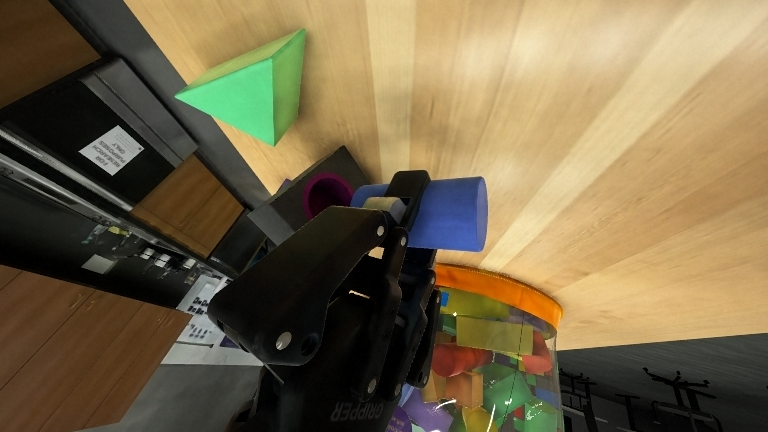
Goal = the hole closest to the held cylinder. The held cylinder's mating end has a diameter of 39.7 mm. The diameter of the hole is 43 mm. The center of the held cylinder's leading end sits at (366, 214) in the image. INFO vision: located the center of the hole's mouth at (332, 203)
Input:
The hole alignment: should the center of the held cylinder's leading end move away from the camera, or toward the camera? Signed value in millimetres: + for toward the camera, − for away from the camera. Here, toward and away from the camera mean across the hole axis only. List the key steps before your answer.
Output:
Leading end at (366, 214), hole at (332, 203)
Gap along the axis ≈ 39.8 mm
Pushed straight in, it lands at (333, 222)
Its miss has a component of 4.0 px toward the camera
Scale that way ≈ 1.04 px/mm
Offset = 4.0 / 1.04 = 3.8 mm
Answer: -3.8
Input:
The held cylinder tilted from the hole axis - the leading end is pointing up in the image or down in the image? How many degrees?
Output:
Up, 12°
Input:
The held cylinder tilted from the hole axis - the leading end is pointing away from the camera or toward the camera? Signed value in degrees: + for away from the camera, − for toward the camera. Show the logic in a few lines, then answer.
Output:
If it were straight, the held cylinder would be seen about 43° from end-on
It's seen about 54° from end-on
Its rear end leans 54 - 43 = 11° away from the camera, so its leading end points toward the camera
Answer: -11
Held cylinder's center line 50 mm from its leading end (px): (437, 215)
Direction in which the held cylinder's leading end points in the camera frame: [-0.85, -0.02, 0.52]
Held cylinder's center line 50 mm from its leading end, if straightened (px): (427, 200)
